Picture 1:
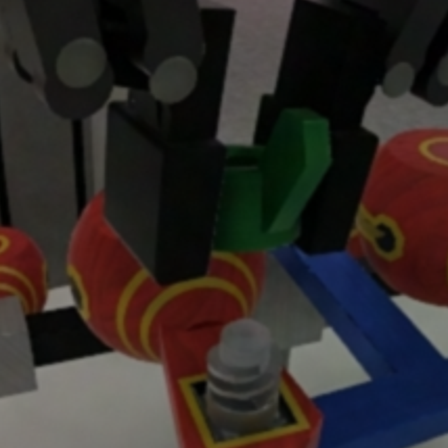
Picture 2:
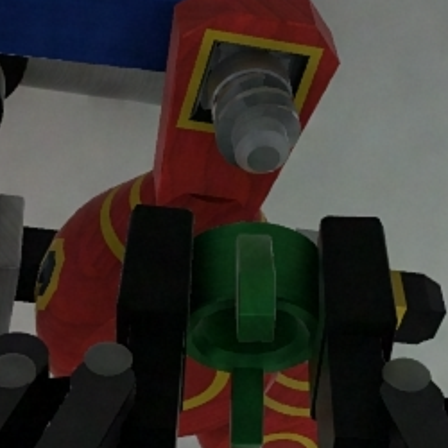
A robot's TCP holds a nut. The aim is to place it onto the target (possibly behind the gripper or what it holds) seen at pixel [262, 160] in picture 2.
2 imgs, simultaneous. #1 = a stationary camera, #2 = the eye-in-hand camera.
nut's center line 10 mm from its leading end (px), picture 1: [235, 163]
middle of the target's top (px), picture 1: [246, 326]

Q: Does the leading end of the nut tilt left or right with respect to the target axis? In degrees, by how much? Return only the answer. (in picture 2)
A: 5.7° right
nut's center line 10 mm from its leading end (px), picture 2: [250, 330]
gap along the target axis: 11 mm

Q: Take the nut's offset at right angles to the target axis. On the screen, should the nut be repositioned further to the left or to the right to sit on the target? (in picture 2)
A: It should be repositioned further to the right.

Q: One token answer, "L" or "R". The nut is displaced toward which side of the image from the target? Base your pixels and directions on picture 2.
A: L
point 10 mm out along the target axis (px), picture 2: [270, 214]
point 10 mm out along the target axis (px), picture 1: [250, 265]
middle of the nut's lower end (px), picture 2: [250, 261]

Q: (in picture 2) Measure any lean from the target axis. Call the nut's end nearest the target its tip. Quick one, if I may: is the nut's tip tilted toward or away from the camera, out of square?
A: Toward

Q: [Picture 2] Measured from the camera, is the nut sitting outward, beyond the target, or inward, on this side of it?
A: Outward

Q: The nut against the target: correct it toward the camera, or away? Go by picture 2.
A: toward the camera
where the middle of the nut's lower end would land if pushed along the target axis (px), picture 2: [243, 203]
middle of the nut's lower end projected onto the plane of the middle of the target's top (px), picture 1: [231, 296]
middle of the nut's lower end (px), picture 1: [234, 233]
